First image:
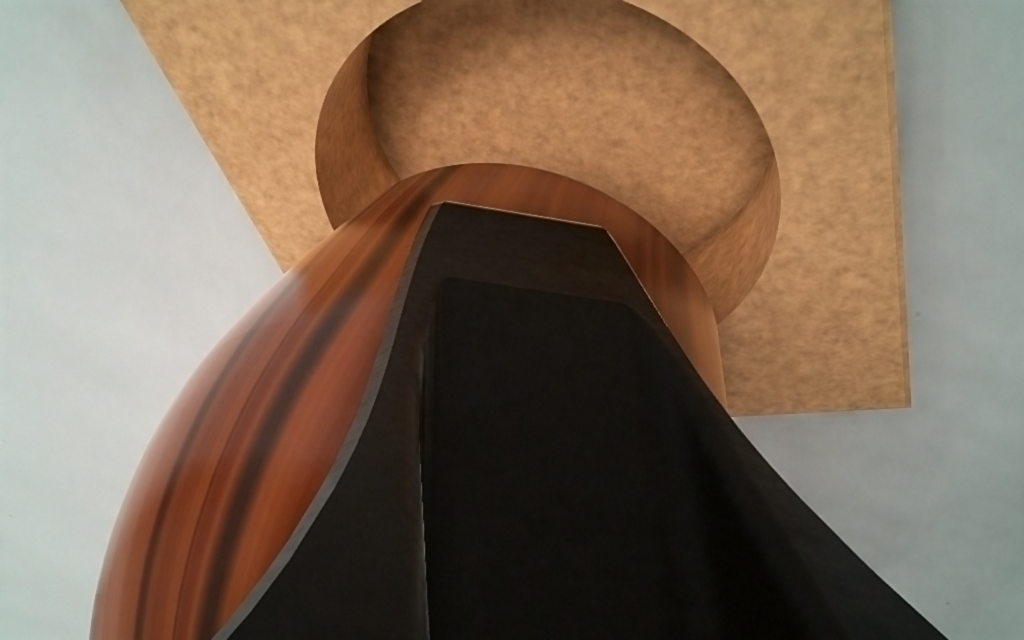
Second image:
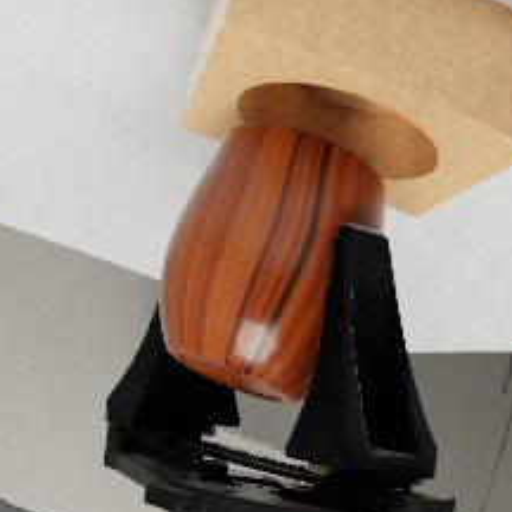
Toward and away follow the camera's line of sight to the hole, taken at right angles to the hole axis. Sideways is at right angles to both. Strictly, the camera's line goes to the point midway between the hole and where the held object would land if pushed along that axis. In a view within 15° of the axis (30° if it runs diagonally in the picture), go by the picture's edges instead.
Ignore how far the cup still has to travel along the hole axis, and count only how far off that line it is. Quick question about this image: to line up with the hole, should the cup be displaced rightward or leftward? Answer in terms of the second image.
It should be displaced rightward.
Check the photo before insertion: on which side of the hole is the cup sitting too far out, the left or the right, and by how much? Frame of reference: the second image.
The left, 8 mm
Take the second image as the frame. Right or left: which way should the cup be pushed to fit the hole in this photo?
It should be pushed to the right.
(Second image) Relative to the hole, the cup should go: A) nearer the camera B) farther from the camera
A
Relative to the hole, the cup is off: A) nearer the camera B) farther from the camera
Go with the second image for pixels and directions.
B
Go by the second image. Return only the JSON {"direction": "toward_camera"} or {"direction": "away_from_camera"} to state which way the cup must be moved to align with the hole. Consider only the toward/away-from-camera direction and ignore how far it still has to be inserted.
{"direction": "toward_camera"}
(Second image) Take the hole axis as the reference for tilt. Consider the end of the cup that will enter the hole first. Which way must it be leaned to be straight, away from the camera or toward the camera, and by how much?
Toward the camera, 3.5°
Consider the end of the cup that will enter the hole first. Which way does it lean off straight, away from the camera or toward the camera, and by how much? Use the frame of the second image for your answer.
Away from the camera, 3.5°
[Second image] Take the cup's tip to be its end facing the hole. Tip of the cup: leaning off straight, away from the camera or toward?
Away
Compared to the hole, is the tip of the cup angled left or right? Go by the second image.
Right.
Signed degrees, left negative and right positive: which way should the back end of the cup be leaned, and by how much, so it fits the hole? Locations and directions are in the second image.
+3.2°
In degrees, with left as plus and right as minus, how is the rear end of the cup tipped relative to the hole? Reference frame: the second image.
+3.2°
